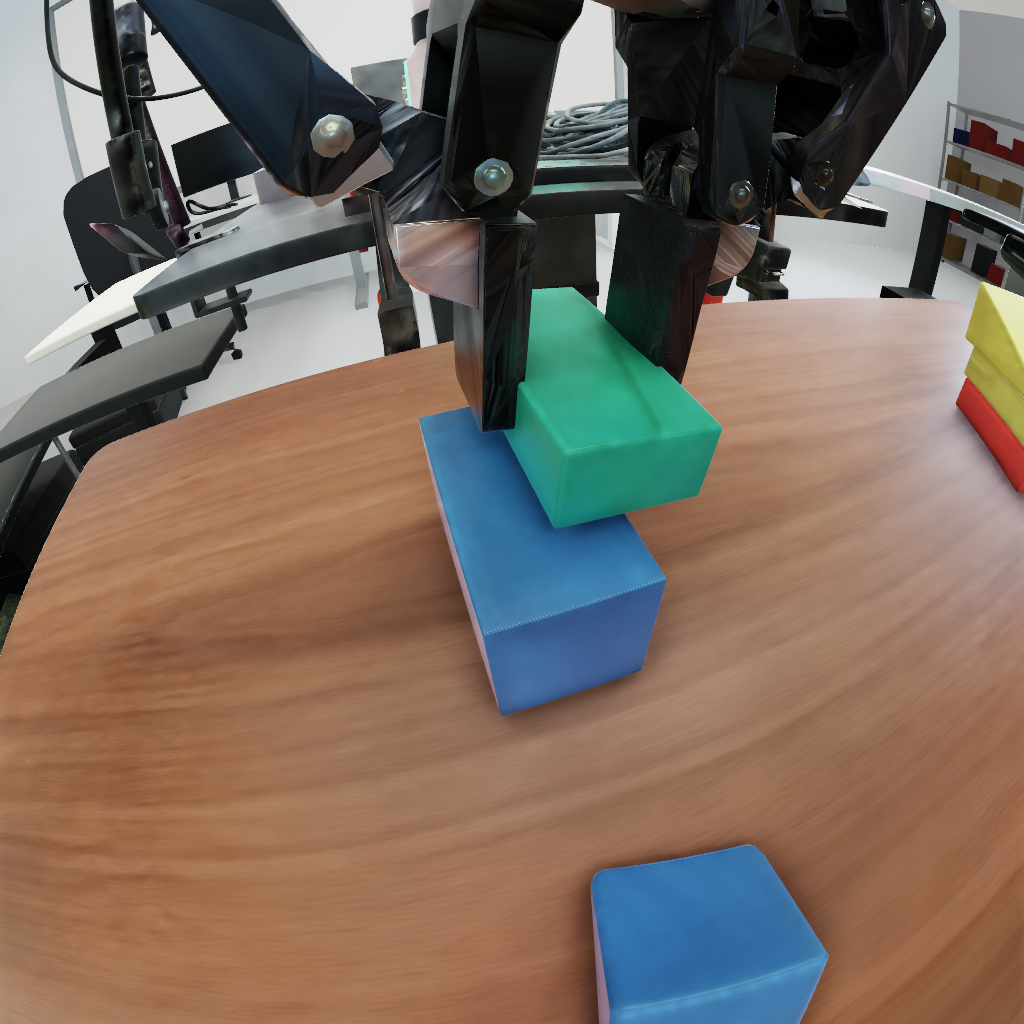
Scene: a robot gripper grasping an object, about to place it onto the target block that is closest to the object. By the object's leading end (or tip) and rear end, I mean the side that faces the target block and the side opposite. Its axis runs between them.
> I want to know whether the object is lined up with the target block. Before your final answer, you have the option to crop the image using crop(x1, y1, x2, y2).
crop(330, 270, 910, 850)
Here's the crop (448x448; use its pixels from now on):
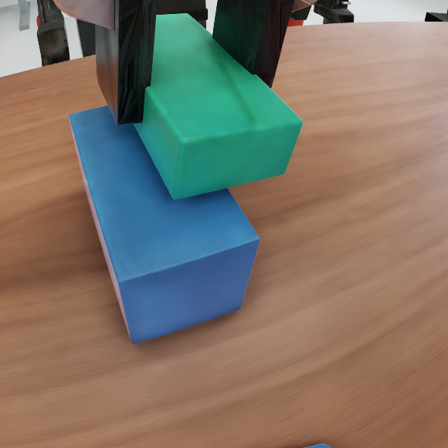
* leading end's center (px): [179, 109]
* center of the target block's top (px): [145, 163]
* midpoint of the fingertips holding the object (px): [180, 93]
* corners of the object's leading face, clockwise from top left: [100, 64], [183, 54], [286, 175], [171, 202]
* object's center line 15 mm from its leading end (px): [184, 58]
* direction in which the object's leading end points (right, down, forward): [-0.03, 0.70, 0.71]
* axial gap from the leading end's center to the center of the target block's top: 4.2 mm
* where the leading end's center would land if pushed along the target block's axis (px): [179, 122]
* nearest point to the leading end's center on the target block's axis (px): [144, 149]
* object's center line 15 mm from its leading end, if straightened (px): [178, 57]

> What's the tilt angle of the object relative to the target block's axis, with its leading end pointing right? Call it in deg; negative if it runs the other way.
-6

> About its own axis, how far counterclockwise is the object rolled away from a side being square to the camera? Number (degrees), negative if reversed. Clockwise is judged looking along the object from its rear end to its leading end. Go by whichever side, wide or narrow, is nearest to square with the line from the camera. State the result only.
+26

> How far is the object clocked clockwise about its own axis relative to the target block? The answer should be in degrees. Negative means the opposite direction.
-1

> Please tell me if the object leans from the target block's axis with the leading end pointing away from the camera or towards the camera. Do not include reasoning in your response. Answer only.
away

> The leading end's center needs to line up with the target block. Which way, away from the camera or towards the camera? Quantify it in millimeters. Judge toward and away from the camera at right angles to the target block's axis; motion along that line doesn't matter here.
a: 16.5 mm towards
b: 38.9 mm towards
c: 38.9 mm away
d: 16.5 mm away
a
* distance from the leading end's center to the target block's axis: 18.7 mm
